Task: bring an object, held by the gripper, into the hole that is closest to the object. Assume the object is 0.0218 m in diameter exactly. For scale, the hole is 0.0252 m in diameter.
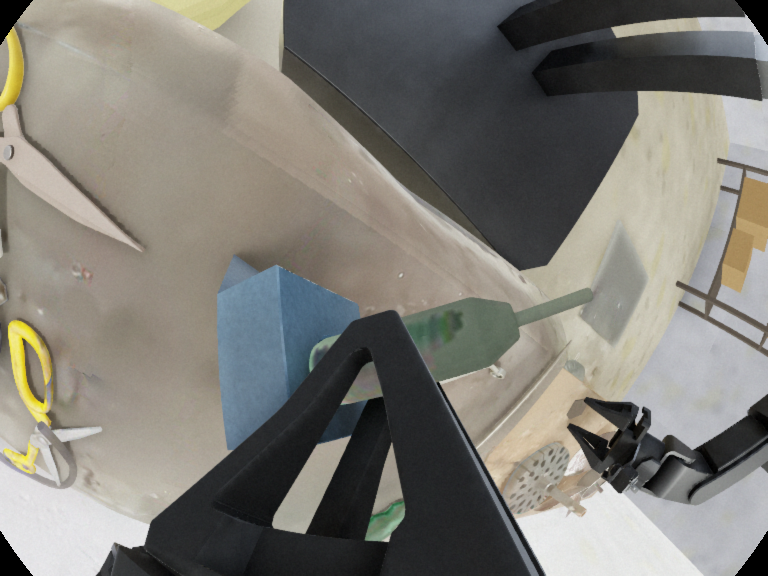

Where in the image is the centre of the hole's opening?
[336, 369]

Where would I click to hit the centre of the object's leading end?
[327, 373]

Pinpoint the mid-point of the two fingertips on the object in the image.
[391, 342]

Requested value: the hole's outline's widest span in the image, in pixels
72 px

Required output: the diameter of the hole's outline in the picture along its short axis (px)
38 px

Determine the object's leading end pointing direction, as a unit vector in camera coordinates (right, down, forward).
[-0.90, 0.31, 0.30]

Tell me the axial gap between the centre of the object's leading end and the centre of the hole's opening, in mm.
1.7 mm

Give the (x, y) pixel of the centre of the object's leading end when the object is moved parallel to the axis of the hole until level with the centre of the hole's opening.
[322, 374]

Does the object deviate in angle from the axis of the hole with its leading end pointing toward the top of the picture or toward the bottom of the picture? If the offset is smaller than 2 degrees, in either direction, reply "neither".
neither

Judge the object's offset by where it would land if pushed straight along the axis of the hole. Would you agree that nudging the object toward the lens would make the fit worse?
Yes

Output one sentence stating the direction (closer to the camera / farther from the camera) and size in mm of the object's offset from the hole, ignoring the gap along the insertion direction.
The object is 9.3 mm closer to the camera.
